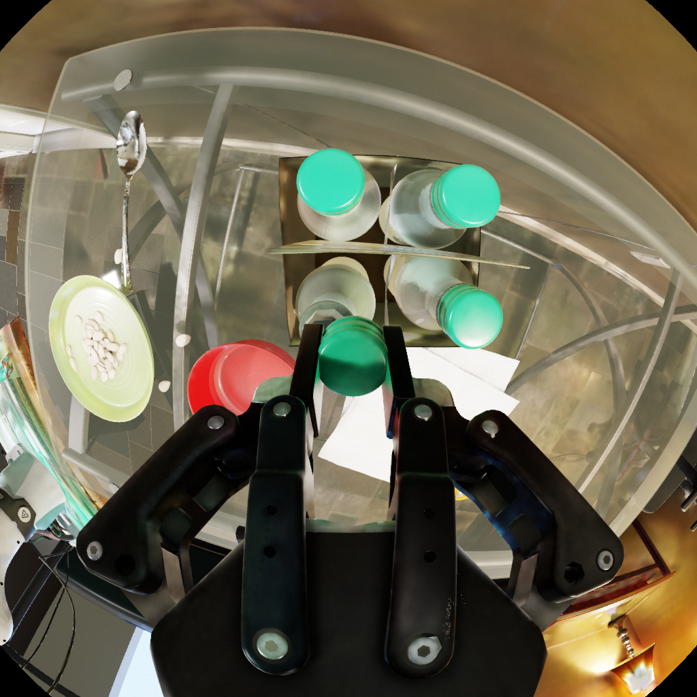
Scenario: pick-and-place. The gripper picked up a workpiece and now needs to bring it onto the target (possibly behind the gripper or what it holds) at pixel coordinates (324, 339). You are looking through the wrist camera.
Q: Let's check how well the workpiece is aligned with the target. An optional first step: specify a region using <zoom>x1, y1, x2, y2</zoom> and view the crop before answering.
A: <zoom>270, 300, 430, 460</zoom>
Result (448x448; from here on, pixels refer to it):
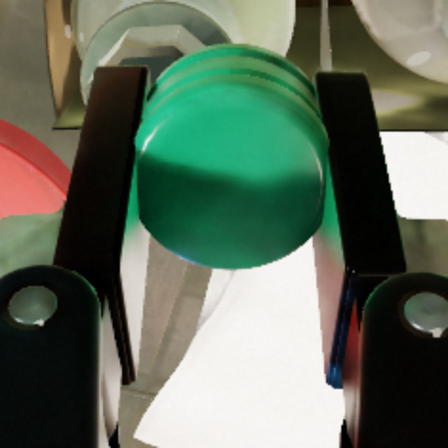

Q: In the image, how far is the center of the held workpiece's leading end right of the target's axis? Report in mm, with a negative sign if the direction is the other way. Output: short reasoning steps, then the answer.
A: Leading end at (233,131), target at (151,111)
Gap along the axis ≈ 7.0 mm
Pushed straight on, it lands at (233,114)
Its miss has a component of 81.5 px right
Scale that way ≈ 6.98 px/mm
Offset = 81.5 / 6.98 = 11.7 mm
Answer: 11.7

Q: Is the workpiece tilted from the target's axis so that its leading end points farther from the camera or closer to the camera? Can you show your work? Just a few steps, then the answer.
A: Leading end at (233,131)
10 mm back along its center line: (232,162)
If it were straight, that would be at (233,158)
The difference has a component of 4.8 px farther from the camera
At about 7.42 px/mm, that's 4.8 / 7.42 = 0.6 mm
Its back end leans asin(0.6 / 10) = 3° that way, so its leading end points closer to the camera
Answer: Closer
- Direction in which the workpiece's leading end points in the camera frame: [0.03, -0.40, 0.91]
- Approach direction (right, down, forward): [0.02, -0.34, 0.94]
